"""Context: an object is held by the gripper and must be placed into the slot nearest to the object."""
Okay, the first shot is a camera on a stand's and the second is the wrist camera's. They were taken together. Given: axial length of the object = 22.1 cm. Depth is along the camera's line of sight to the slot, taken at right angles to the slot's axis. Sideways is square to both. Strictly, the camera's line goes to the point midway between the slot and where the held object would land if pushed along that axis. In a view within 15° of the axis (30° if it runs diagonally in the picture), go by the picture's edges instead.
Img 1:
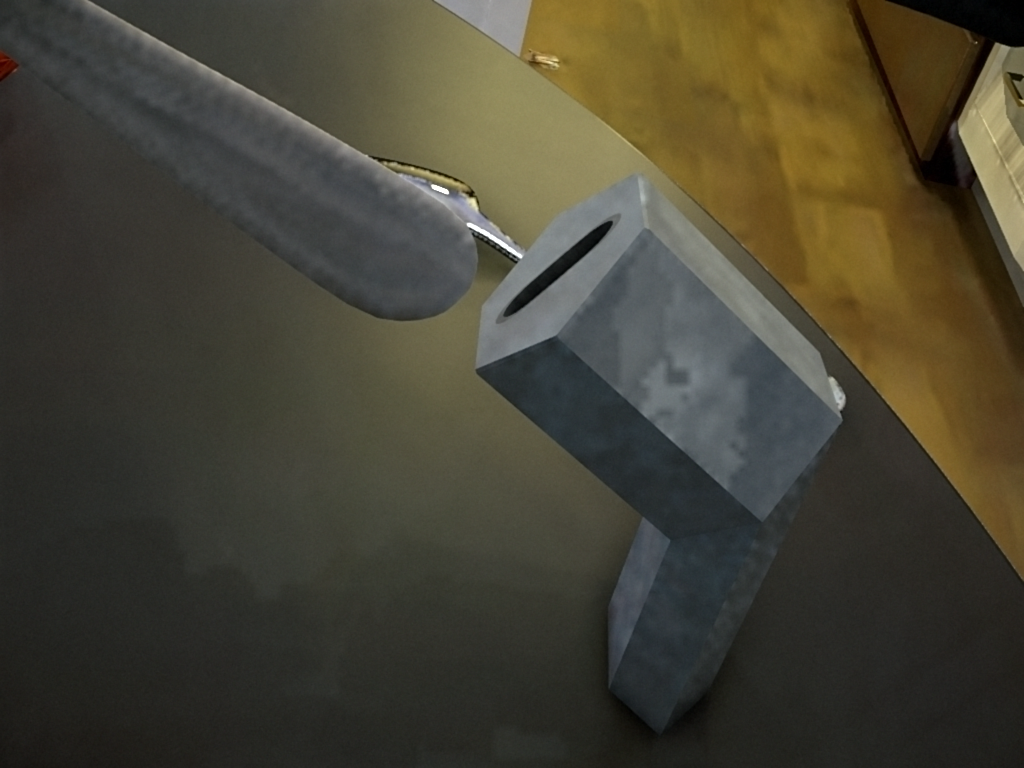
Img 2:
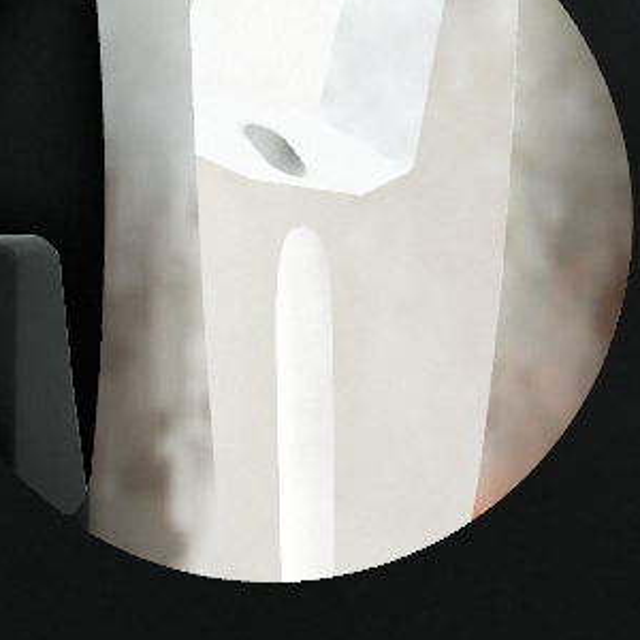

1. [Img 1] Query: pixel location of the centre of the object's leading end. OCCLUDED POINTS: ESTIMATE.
(460, 297)
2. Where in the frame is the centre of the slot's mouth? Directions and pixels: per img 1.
(556, 269)
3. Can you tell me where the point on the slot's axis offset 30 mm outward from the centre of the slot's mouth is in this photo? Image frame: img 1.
(404, 127)
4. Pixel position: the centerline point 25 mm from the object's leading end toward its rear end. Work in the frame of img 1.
(319, 207)
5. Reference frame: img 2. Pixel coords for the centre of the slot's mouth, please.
(277, 153)
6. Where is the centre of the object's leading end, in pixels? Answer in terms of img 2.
(305, 228)
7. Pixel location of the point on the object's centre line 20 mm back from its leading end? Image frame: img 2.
(306, 365)
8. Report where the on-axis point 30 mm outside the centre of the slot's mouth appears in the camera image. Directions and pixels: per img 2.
(225, 371)
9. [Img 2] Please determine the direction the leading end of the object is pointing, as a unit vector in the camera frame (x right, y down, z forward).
[-0.02, -0.96, 0.27]
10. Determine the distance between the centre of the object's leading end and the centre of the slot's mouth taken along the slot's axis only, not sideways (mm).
7
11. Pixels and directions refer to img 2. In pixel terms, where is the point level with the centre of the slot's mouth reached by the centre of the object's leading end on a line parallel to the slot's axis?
(315, 181)
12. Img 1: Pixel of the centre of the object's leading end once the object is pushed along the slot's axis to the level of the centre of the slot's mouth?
(496, 329)
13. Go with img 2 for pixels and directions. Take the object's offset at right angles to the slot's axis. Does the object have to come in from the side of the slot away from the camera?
Yes
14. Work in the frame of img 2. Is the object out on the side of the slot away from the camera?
Yes
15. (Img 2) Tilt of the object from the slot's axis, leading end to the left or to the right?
Left
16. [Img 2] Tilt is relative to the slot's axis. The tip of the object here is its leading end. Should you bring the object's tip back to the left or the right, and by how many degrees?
The right, 13°
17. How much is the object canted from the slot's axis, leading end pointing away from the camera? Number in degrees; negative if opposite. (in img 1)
+11
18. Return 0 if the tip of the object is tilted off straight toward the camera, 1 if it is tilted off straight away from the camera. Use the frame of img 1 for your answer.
1
